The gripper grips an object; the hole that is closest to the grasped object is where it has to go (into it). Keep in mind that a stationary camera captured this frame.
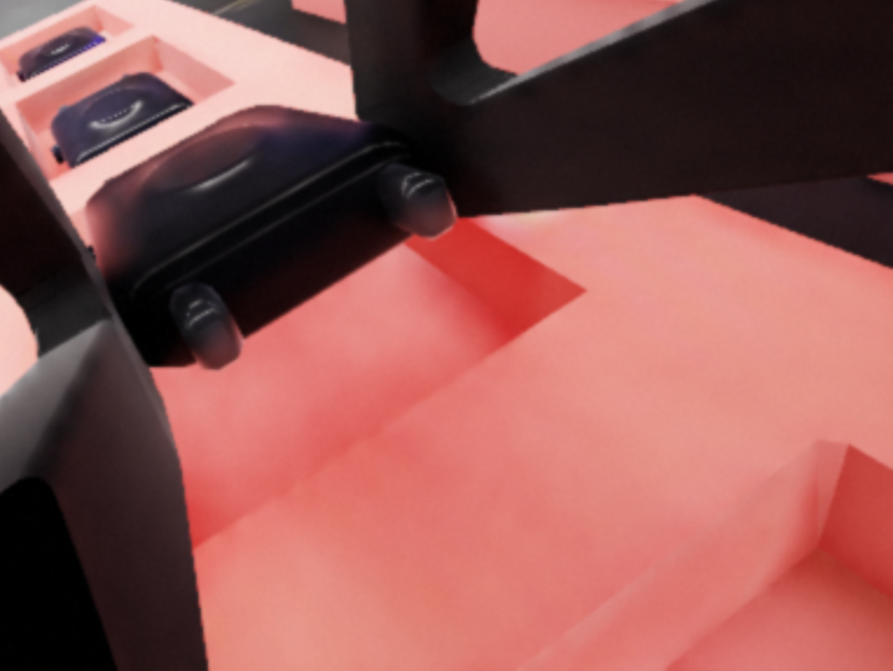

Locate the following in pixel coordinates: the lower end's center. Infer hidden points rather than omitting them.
(239, 230)
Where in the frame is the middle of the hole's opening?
(238, 248)
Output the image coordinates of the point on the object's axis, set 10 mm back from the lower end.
(205, 160)
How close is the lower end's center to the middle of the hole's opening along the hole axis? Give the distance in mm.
7.8 mm
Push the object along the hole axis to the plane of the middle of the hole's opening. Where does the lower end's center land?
(257, 275)
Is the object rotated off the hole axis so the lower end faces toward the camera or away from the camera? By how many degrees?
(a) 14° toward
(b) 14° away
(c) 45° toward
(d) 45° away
a
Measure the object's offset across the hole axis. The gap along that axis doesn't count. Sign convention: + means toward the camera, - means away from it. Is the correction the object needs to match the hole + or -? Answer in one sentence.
The correction is -.
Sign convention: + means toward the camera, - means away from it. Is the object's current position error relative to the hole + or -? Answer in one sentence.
The error is +.
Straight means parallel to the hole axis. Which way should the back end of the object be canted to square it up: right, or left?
It should be canted right.
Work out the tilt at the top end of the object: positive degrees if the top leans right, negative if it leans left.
-4°
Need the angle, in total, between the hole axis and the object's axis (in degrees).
14°
